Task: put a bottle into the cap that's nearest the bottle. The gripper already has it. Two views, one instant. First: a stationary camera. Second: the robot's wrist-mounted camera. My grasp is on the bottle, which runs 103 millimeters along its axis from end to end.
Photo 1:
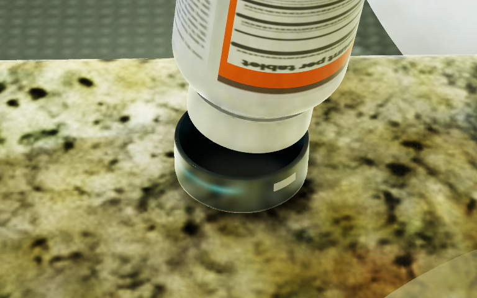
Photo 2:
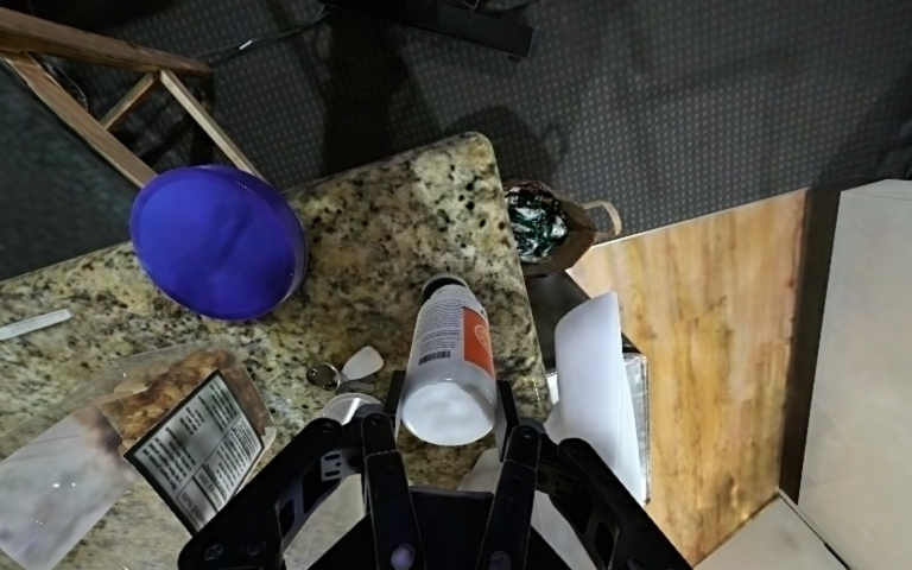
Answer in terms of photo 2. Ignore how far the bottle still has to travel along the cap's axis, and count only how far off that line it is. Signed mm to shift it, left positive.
5.7 mm
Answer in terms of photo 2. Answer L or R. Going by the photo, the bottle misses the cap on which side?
R
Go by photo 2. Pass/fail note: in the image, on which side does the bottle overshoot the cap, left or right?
Right
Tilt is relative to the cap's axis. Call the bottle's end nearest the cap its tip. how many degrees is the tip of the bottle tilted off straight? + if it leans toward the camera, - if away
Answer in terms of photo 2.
+7°
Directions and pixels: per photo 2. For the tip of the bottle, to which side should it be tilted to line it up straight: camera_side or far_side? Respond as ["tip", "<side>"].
["tip", "far_side"]
